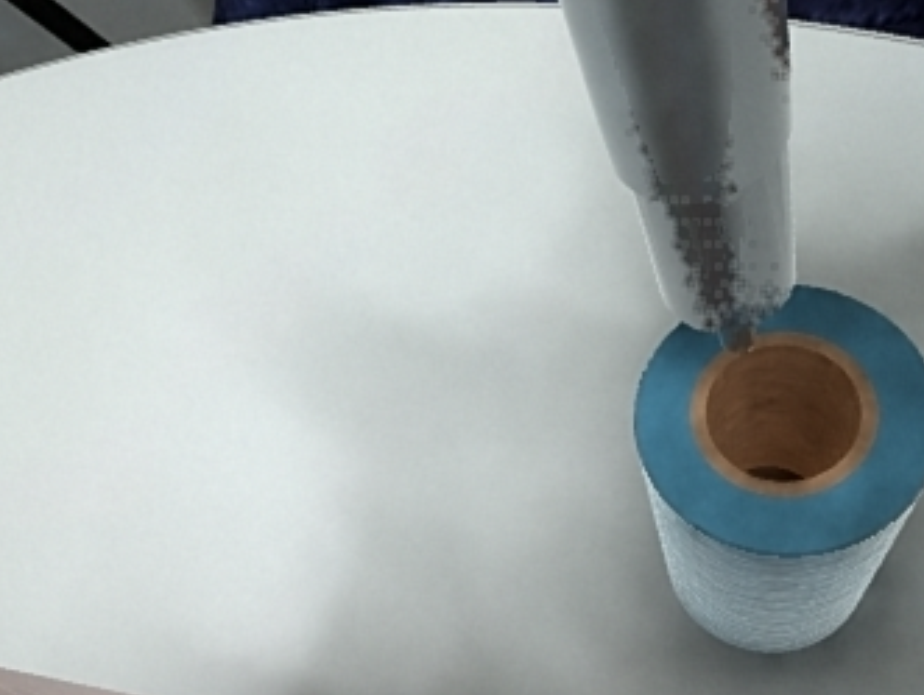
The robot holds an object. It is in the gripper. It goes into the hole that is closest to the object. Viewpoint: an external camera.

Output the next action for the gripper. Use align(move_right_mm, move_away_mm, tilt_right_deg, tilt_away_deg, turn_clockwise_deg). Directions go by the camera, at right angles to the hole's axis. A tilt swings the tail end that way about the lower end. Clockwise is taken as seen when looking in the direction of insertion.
align(3.7, -3.2, 5, -2, 0)

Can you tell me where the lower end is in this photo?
[738, 344]

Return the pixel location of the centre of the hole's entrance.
[781, 411]

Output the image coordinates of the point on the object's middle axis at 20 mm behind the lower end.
[710, 195]

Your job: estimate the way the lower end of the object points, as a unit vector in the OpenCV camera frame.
[0.34, 0.40, 0.85]

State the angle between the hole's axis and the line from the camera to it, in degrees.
22°

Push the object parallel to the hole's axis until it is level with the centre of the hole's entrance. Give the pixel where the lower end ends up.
[738, 374]

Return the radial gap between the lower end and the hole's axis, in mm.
4.9 mm
